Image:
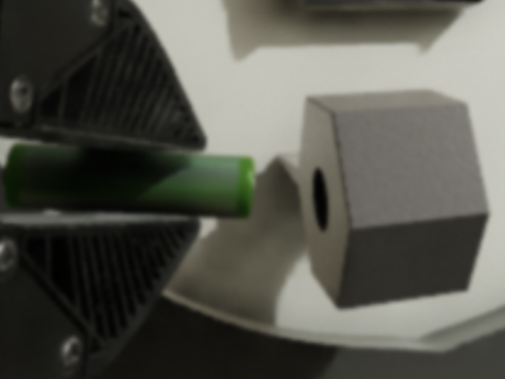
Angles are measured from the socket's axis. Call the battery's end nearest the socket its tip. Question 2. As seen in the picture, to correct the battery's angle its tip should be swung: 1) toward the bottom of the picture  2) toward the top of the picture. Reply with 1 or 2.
2
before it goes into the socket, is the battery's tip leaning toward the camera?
yes
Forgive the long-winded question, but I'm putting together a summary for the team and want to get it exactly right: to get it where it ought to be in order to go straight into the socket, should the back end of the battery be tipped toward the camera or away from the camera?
Toward
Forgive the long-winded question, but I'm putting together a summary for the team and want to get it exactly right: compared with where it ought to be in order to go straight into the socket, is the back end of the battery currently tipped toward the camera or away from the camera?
Away
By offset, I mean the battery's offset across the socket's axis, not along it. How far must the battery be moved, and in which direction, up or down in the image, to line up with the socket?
4.0 mm down
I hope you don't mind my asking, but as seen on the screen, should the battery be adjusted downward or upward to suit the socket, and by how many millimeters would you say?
Downward, 4.0 mm
